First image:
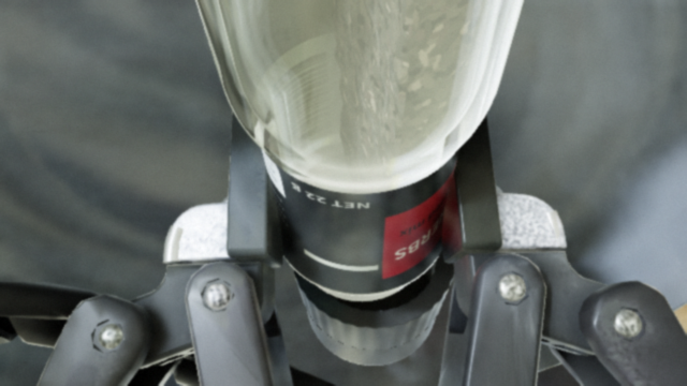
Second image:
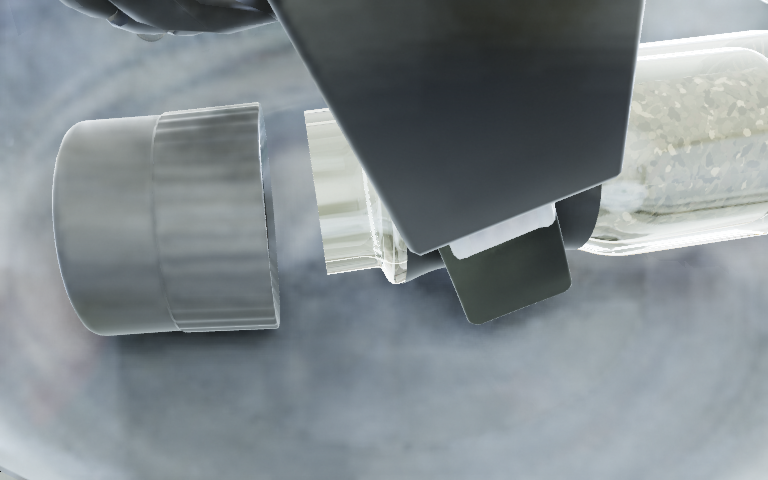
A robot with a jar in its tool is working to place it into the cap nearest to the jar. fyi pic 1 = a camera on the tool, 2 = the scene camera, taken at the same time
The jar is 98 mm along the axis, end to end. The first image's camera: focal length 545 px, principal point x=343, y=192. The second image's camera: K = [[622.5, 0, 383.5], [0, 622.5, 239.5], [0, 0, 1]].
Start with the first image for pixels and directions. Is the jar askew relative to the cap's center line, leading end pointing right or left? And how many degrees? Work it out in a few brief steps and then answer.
Leading end at x=360, y=239
50 mm back along its center line: x=361, y=107
If it were straight, that would be at x=362, y=92
The difference has a component of 0.3 px left
At about 5.65 px/mm, that's 0.3 / 5.65 = 0.1 mm
Its back end leans asin(0.1 / 50) = 0° that way
=> 0°

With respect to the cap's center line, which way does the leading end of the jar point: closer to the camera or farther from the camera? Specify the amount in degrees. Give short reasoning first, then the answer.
If it were straight, the jar would be seen about 32° from end-on
It's seen about 28° from end-on
Its back end leans 32 - 28 = 4° closer to the camera, so its leading end points farther from the camera
=> farther, 4°

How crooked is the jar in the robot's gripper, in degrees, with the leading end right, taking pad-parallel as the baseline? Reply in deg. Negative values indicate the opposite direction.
0

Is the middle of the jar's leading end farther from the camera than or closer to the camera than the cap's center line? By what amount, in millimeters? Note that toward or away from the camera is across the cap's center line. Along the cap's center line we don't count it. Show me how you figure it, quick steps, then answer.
The first image: leading end at x=360, y=239, cap at x=372, y=250
The second image: leading end at x=315, y=193, cap at x=269, y=215
Let g be the gap along the axis, d the offset away from the first image's camera, and s the offset to the right in the first image
s ≈ -3.2 mm
In the first image it looks 2.6 mm out along the axis: 0.51 g + 0.86 d + 0.02 s = 2.6
In the second image it looks 9.4 mm out along the axis: 1.0 g + 0.02 d - 0.04 s = 9.4
Solving: g = 9.3 mm, d = -2.4 mm
=> closer, 2.4 mm

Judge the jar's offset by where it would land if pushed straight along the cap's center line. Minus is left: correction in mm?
3.2 mm

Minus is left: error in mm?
-3.2 mm
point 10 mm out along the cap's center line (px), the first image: x=373, y=230
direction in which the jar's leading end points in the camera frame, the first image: [0.03, 0.54, 0.84]
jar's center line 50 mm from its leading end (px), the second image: x=553, y=162
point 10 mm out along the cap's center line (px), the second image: x=320, y=211
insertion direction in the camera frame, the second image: [-0.99, 0.08, -0.13]
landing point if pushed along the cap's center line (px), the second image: x=268, y=196
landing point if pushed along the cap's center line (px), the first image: x=360, y=257
